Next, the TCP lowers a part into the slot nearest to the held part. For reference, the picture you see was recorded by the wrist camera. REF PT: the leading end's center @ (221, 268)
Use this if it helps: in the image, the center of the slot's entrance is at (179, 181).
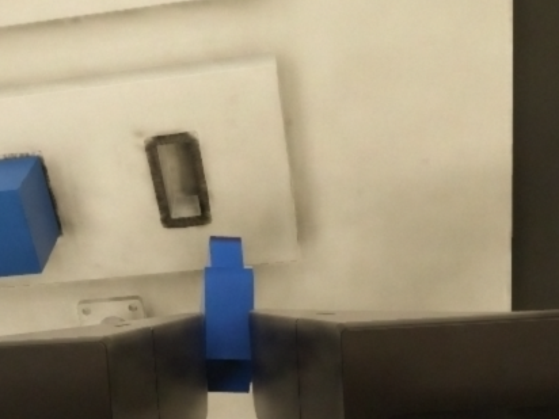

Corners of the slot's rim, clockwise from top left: (155, 145), (188, 141), (202, 217), (170, 220)
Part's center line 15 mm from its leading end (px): (224, 325)
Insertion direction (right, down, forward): [0.07, -0.40, 0.92]
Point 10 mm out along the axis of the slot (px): (174, 204)
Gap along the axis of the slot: 17.0 mm
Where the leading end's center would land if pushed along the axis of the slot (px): (224, 225)
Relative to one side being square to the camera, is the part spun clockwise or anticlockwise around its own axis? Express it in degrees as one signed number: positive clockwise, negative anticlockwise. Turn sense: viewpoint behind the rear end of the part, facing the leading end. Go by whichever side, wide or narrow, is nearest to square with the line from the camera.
8
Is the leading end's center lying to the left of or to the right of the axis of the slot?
Right
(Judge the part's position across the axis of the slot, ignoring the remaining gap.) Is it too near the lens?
No
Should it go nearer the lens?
Yes
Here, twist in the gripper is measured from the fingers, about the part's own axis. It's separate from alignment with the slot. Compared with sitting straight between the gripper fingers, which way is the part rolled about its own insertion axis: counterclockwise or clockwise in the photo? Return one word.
clockwise
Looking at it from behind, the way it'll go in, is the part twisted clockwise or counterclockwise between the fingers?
clockwise
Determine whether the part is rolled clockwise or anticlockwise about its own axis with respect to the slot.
Clockwise
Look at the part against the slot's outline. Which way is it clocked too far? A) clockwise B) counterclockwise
A
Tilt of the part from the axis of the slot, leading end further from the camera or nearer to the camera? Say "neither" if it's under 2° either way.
Nearer
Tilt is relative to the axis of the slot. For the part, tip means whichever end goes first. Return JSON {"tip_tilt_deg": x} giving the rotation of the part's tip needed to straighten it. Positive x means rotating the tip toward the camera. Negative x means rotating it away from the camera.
{"tip_tilt_deg": -11}
